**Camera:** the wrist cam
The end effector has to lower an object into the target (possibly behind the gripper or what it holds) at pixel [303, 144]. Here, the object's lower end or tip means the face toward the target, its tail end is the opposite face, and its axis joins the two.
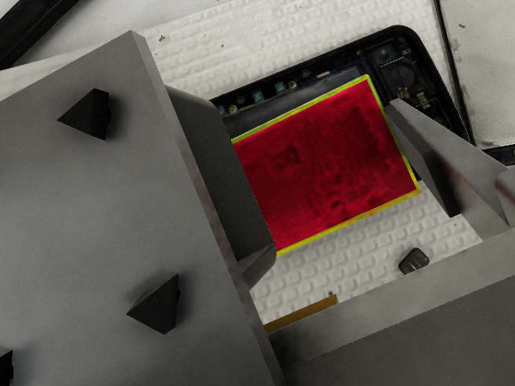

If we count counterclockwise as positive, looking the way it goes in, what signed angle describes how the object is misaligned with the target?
3°
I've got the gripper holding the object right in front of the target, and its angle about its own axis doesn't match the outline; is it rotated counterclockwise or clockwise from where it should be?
It's rotated 3° counterclockwise from where it should be.
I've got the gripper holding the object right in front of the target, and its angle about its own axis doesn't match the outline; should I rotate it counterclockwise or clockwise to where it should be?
Rotate it 3° clockwise.
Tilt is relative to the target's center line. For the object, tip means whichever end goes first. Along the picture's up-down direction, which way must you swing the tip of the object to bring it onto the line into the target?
Downward
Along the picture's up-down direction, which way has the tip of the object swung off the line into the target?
Upward
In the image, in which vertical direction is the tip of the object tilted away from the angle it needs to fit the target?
Up
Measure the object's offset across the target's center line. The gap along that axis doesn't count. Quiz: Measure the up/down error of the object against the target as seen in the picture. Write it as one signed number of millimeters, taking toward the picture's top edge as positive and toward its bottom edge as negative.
-14.6 mm
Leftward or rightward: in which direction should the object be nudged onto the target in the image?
Rightward
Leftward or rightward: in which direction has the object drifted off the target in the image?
Leftward
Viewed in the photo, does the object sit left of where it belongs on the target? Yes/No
Yes
